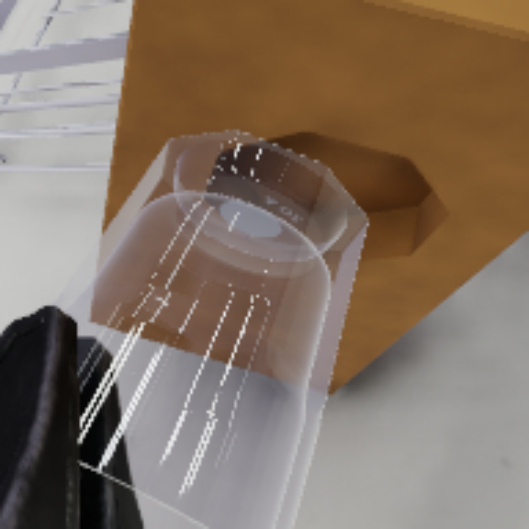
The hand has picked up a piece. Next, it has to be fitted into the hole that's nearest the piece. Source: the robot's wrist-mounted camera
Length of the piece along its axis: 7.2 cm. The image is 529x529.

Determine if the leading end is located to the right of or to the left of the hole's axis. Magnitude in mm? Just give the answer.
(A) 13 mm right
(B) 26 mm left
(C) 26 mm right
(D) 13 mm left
D
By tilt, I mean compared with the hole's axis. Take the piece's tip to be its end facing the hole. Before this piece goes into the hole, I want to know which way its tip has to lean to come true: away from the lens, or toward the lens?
Away from the lens
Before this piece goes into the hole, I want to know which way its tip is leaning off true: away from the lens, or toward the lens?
Toward the lens
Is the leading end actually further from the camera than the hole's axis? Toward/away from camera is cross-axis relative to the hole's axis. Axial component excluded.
No
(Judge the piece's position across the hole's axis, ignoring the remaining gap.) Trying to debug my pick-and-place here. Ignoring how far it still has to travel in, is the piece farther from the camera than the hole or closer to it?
Closer
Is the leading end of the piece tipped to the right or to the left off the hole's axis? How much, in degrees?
Right, 9.2°
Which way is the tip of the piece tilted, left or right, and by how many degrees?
Right, 9.2 degrees
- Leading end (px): (258, 196)
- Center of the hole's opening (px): (318, 205)
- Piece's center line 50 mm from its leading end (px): (165, 399)
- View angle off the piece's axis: 61.8°
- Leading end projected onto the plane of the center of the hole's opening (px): (263, 175)
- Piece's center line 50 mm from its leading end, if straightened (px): (204, 409)
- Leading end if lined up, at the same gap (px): (313, 226)
